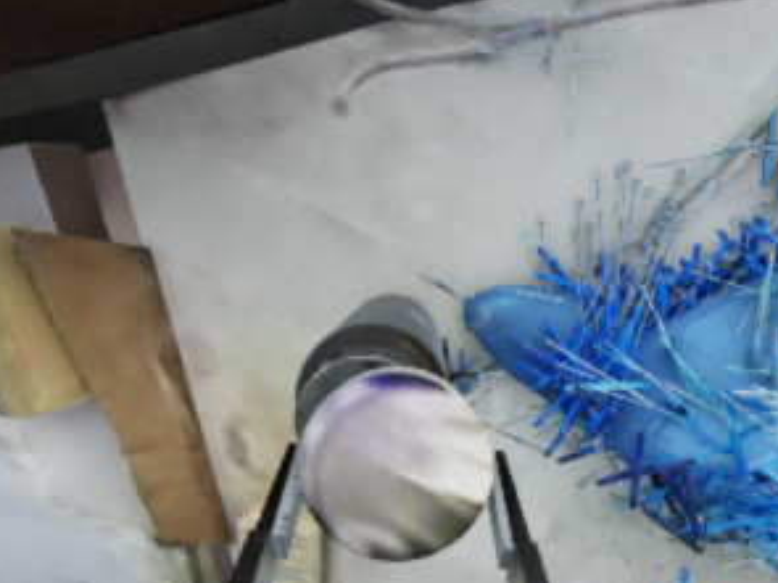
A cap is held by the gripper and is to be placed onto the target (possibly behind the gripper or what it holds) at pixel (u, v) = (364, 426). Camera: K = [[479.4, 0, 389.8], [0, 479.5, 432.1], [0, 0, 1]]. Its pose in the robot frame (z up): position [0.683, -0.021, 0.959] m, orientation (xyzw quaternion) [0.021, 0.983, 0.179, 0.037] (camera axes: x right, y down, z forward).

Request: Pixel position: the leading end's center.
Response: (396, 452)

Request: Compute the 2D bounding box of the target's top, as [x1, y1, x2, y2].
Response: [294, 356, 435, 488]

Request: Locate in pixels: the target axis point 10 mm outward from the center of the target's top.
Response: (361, 434)

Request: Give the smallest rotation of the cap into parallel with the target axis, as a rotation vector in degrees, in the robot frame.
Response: [-8, 1, 0]

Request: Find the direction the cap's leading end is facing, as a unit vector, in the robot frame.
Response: [0.02, 0.14, -0.99]

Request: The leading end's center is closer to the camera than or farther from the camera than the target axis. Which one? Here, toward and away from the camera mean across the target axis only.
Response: farther

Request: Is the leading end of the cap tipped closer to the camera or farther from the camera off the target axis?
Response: farther

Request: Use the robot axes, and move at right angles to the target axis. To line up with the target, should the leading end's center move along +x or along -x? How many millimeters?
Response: 13 mm +x
